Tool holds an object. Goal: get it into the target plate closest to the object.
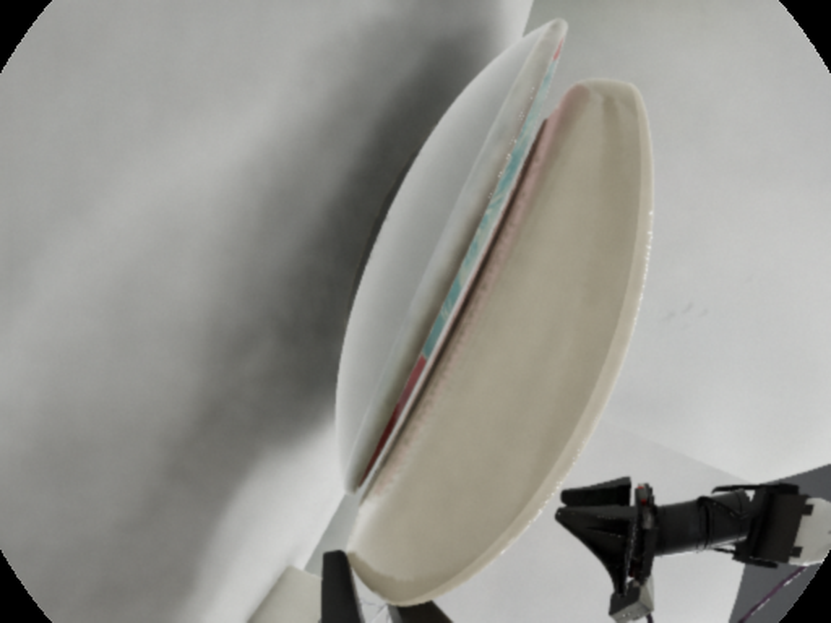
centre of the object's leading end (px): [454, 314]
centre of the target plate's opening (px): [471, 264]
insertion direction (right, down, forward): [-0.90, -0.43, 0.11]
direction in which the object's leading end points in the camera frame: [-0.89, -0.43, 0.11]
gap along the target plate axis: 2.9 mm
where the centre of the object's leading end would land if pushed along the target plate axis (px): [448, 311]
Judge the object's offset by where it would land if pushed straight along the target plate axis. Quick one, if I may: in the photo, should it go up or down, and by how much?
Up, 23.5 mm
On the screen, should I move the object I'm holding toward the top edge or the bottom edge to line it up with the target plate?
top
